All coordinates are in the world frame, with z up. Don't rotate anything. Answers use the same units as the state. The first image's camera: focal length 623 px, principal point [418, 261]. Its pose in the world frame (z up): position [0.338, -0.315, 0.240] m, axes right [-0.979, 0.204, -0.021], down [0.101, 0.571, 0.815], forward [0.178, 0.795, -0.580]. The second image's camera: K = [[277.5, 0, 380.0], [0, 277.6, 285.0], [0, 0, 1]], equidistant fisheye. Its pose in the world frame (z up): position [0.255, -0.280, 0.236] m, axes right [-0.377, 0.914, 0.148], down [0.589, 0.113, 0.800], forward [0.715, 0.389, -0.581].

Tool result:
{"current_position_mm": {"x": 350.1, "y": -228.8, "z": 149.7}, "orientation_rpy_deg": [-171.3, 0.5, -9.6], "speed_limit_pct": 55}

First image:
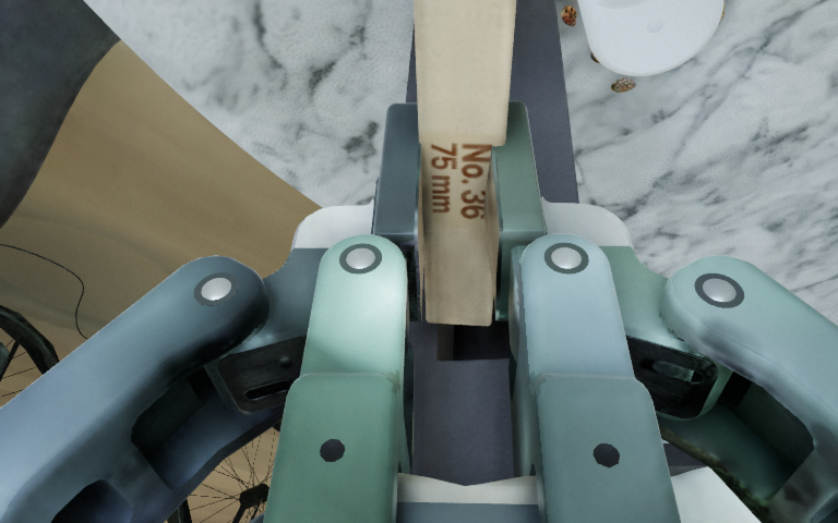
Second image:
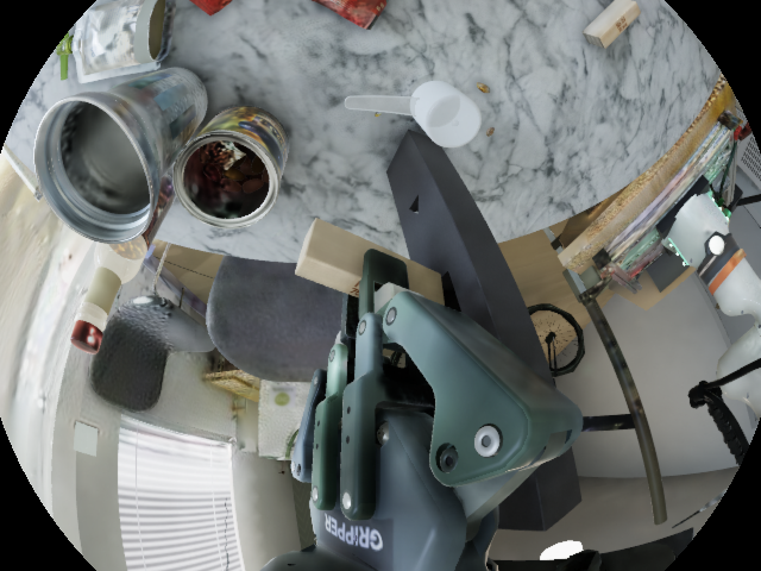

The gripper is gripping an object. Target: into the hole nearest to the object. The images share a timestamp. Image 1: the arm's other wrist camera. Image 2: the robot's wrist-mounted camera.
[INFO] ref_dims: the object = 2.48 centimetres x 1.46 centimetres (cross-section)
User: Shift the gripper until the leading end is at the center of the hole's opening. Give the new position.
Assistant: {"x": 347.2, "y": -224.4, "z": 153.1}

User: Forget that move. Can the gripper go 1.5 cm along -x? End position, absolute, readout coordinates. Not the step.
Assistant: {"x": 335.1, "y": -228.8, "z": 149.7}
